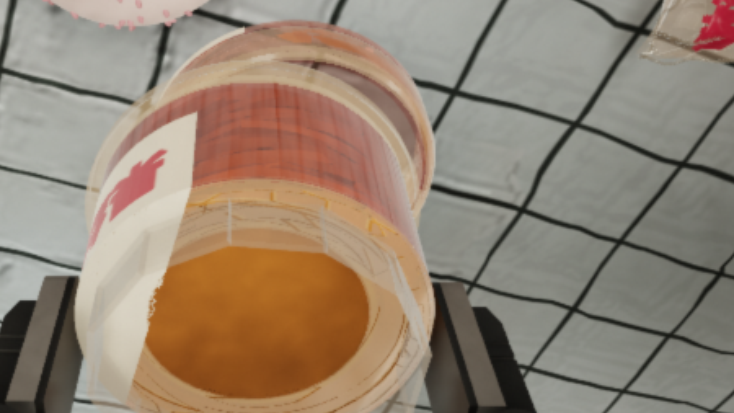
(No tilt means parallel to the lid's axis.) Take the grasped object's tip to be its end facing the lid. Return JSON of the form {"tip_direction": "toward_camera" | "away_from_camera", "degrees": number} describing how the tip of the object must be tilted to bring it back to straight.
{"tip_direction": "toward_camera", "degrees": 3}
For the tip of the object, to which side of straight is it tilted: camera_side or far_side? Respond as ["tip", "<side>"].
["tip", "far_side"]
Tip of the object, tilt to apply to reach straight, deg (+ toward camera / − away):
3°
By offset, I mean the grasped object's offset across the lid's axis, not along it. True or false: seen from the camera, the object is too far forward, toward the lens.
False
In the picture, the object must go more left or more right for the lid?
More right
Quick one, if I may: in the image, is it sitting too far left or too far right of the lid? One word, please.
left
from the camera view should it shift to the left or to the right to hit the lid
to the right
